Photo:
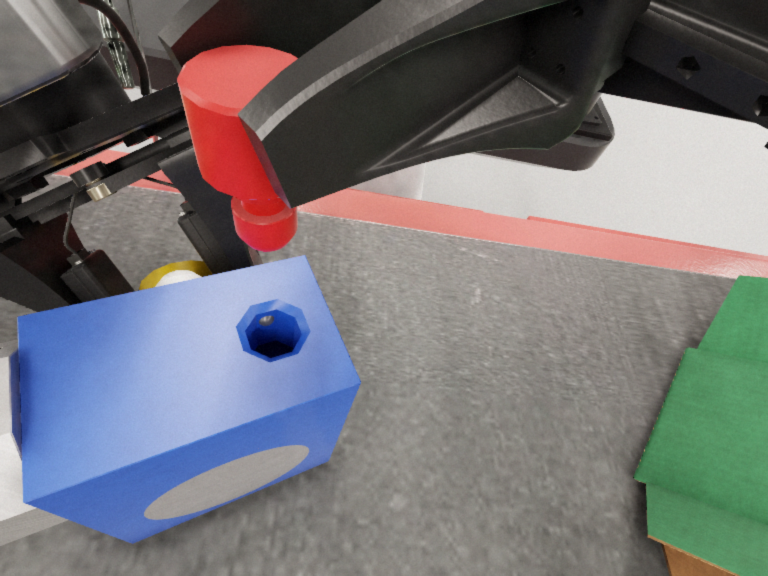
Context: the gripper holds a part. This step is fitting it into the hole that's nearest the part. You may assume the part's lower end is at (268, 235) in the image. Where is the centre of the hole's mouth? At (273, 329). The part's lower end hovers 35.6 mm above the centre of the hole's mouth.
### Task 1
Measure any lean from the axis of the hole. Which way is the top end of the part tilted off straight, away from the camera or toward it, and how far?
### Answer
Away from the camera, 3 degrees

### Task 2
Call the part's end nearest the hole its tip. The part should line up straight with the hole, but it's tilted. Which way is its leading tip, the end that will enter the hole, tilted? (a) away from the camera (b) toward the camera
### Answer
b

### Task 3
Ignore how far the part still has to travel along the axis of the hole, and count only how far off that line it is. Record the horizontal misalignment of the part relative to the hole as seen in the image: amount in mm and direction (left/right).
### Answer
1.6 mm left

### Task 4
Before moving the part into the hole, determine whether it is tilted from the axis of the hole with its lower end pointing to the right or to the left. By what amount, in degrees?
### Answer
right, 4°

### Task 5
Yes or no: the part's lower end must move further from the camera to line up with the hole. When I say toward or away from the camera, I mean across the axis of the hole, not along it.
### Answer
no
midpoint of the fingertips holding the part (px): (225, 122)
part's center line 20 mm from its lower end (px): (261, 175)
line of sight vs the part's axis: 44°
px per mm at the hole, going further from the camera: 2.7
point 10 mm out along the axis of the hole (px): (273, 313)
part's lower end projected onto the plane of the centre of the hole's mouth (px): (268, 304)
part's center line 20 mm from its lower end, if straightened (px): (267, 179)
